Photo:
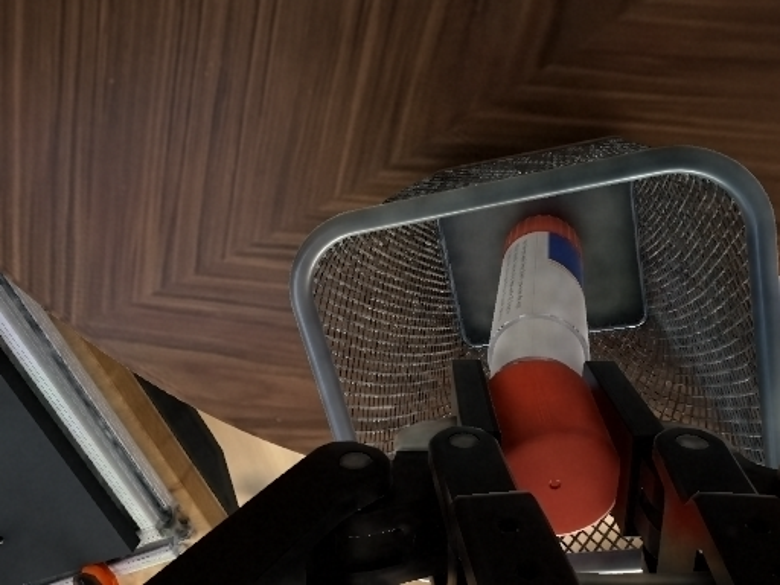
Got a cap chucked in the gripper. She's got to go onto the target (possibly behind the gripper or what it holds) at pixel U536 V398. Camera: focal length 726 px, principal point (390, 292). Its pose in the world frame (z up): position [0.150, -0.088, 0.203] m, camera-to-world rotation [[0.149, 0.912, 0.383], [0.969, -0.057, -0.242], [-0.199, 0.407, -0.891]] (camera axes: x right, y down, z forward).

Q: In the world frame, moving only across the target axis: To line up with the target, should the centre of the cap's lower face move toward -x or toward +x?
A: +x
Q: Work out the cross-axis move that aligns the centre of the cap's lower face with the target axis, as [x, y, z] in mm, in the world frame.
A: [1.6, 0.2, 0.0]
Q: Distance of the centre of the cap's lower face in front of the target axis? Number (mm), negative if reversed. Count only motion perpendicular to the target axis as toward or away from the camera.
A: 1.5
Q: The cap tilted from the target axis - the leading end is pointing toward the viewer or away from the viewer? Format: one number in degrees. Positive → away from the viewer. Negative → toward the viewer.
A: 1
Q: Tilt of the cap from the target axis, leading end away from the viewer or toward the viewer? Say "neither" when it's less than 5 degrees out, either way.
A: neither
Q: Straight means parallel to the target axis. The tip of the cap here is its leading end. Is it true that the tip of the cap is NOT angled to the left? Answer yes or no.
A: no
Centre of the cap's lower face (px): (534, 411)
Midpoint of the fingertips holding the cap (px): (529, 400)
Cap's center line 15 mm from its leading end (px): (545, 451)
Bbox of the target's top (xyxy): [487, 355, 587, 439]
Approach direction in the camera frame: [0.20, -0.41, 0.89]
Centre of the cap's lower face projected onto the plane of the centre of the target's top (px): (534, 393)
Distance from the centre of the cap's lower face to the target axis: 1.6 mm
